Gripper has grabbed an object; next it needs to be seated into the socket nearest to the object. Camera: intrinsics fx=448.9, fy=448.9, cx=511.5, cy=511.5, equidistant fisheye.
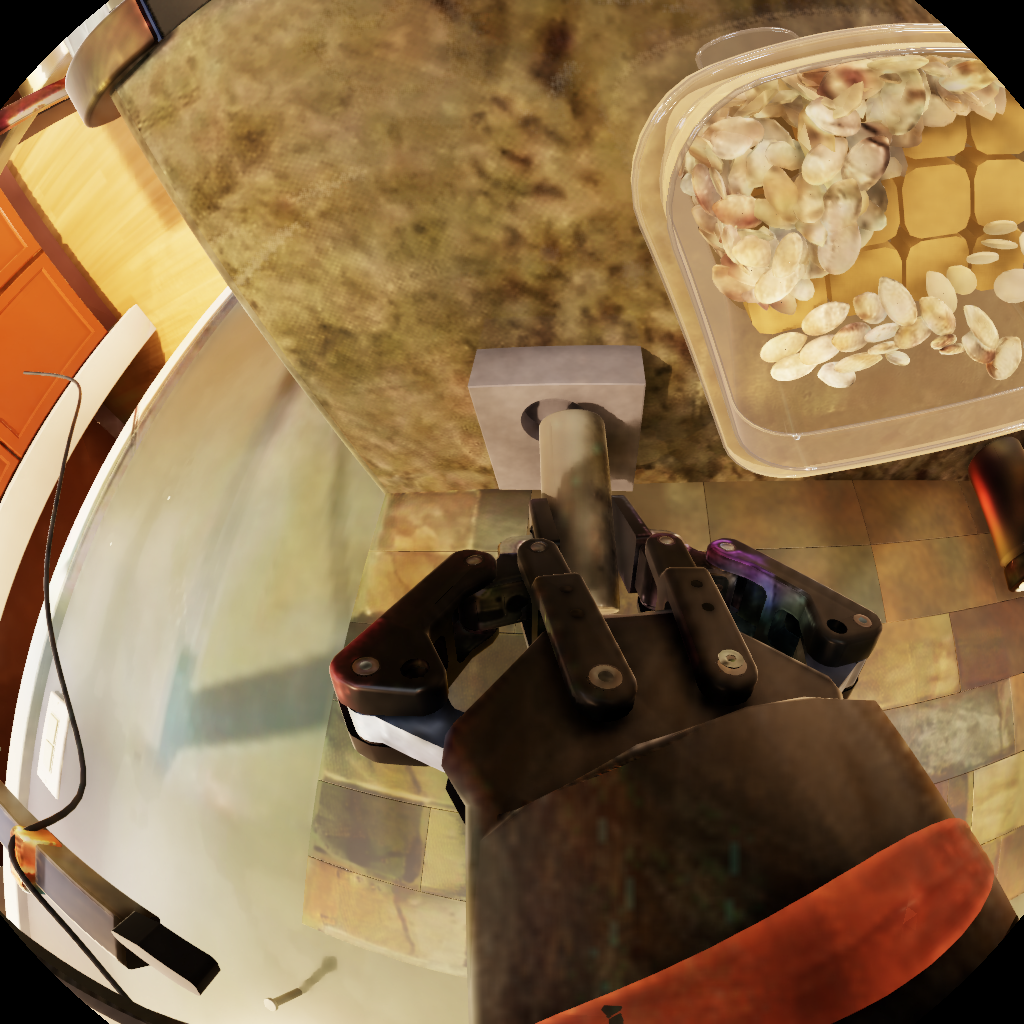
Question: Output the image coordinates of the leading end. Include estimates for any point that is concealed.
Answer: (571, 425)
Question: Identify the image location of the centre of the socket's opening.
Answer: (555, 422)
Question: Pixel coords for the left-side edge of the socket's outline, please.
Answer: (520, 421)
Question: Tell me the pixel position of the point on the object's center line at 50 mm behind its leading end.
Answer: (579, 540)
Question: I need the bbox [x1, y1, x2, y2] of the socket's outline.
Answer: [520, 398, 590, 444]
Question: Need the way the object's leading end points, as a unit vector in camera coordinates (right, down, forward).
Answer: [-0.01, -0.94, 0.34]
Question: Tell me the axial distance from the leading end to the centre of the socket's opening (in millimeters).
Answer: 4 mm
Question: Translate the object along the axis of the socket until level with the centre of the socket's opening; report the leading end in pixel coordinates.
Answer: (571, 418)
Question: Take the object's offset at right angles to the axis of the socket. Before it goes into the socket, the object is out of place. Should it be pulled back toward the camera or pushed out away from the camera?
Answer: Pushed out
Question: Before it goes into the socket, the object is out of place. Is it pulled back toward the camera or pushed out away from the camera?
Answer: Pulled back
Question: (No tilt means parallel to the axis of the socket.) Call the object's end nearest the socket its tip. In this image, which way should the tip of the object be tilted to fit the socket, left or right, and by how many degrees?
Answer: Right, 6 degrees
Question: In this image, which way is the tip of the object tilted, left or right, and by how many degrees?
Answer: Left, 6 degrees
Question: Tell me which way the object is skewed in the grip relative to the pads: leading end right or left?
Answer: Right
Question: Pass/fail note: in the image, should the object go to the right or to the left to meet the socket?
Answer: To the left
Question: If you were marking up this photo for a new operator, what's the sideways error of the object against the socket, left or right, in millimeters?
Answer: Right, 7 mm
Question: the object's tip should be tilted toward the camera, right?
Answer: no
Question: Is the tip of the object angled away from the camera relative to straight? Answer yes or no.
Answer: no
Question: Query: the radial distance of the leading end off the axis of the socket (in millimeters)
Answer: 8 mm
